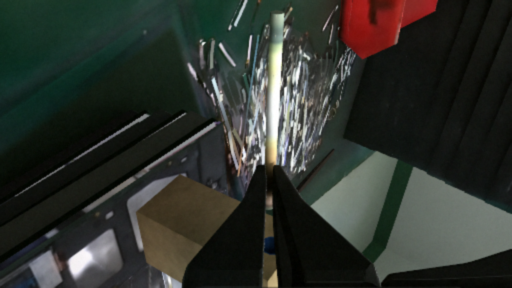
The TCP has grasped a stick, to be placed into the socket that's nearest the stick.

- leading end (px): (268, 206)
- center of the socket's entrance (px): (272, 245)
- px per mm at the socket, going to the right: 2.1
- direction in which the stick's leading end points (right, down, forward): [-0.02, 0.86, 0.52]
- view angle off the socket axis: 40 degrees
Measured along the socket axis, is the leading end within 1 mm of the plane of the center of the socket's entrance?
no
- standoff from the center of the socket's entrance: 25.9 mm
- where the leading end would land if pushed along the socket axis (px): (266, 245)
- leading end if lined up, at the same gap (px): (274, 206)
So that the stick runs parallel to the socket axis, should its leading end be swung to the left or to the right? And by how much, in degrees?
0 degrees
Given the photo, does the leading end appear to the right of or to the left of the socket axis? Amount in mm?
left, 2.5 mm
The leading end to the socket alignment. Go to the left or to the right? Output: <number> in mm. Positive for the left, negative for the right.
-2.5
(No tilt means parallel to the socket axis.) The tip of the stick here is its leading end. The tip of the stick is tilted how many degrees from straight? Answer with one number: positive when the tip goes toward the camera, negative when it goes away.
+6°
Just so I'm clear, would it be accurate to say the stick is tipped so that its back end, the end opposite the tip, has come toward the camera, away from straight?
No
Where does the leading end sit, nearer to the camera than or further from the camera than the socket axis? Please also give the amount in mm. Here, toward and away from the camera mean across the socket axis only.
nearer, 0.2 mm
